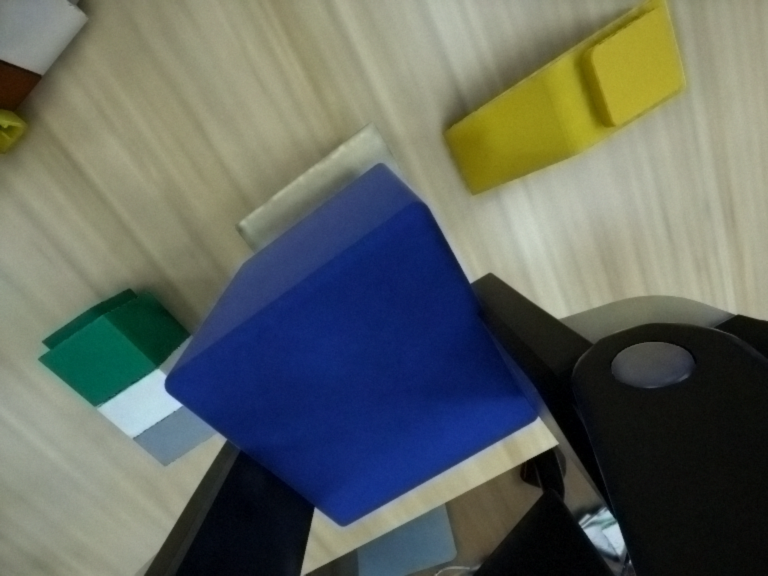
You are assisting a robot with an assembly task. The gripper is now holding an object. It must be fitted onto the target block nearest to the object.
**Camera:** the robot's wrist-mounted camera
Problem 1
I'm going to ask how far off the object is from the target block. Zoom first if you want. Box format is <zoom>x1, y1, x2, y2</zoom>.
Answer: <zoom>150, 120, 570, 540</zoom>
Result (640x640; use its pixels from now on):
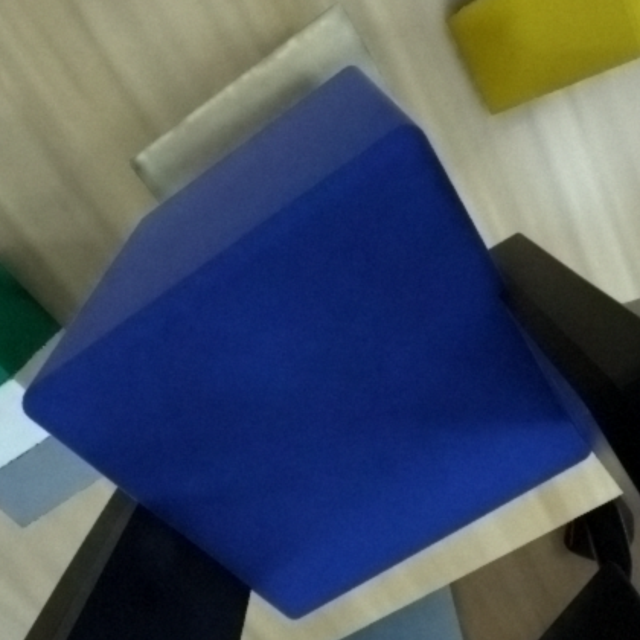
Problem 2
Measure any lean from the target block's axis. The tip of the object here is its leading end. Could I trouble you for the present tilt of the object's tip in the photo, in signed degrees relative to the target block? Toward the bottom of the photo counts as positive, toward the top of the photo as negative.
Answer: -8°
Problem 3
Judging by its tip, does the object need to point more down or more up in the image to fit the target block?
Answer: down
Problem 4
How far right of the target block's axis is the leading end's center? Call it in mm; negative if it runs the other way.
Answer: -0.2
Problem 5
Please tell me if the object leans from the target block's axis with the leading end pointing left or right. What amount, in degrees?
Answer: 0°
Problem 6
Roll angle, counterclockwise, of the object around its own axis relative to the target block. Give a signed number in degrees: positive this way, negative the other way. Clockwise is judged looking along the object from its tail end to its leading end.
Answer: 0
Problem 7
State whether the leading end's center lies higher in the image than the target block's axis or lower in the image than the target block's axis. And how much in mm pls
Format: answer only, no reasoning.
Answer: 6.5 mm lower
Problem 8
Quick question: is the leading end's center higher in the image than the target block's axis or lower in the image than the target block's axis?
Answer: lower
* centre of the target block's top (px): (316, 210)
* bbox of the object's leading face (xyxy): [129, 60, 479, 389]
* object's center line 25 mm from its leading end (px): (326, 311)
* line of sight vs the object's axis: 25°
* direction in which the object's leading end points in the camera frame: [-0.13, -0.43, 0.90]
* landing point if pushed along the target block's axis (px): (316, 239)
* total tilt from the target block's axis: 8°
